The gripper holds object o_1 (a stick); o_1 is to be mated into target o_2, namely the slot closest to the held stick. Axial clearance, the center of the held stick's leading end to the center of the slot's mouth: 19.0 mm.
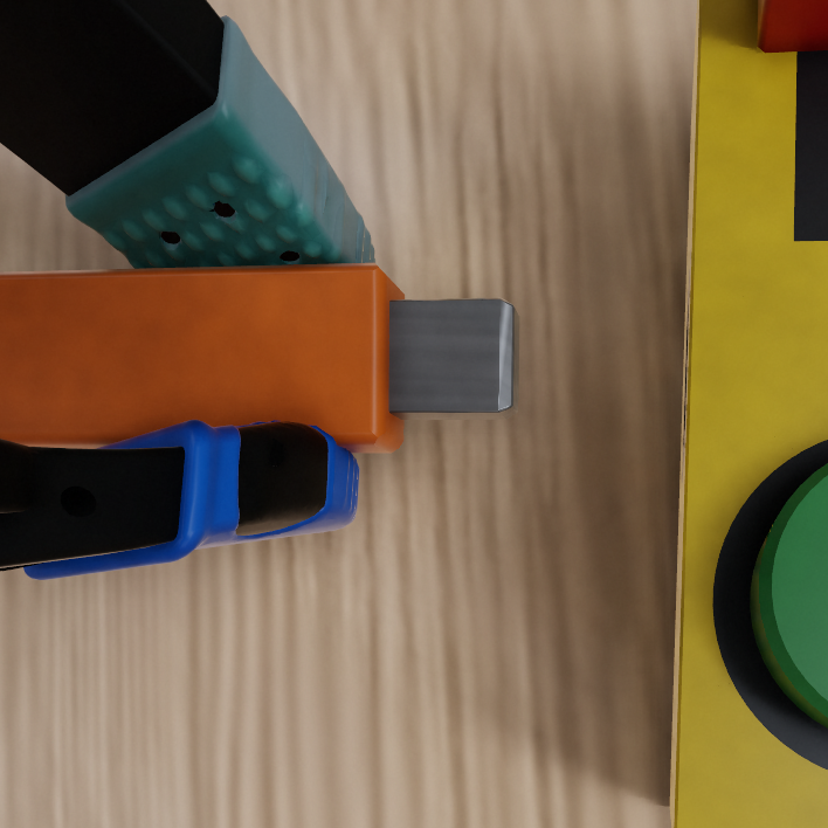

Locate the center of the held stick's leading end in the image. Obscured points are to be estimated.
(516, 360)

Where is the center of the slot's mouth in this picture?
(686, 372)

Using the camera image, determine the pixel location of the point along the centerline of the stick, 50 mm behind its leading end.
(102, 364)

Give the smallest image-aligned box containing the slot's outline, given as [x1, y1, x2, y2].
[683, 296, 689, 444]

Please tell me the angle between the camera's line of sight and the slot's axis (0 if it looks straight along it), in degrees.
89 deg

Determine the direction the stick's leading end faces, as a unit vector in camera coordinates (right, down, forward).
[0.99, 0.02, -0.12]

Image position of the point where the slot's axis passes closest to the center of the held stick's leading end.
(522, 372)

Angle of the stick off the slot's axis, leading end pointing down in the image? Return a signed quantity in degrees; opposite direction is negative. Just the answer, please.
0

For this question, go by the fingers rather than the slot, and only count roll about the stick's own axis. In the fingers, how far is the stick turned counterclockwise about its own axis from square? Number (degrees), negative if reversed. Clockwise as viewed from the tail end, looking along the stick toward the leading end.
-11

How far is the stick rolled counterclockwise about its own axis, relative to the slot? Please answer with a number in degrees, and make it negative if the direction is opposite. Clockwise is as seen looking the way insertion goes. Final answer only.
-10

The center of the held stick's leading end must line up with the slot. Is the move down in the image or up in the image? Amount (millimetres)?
Down, 1.4 mm

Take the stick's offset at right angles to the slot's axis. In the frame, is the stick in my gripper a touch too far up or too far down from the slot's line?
up

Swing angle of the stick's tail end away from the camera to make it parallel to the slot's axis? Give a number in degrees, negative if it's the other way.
0
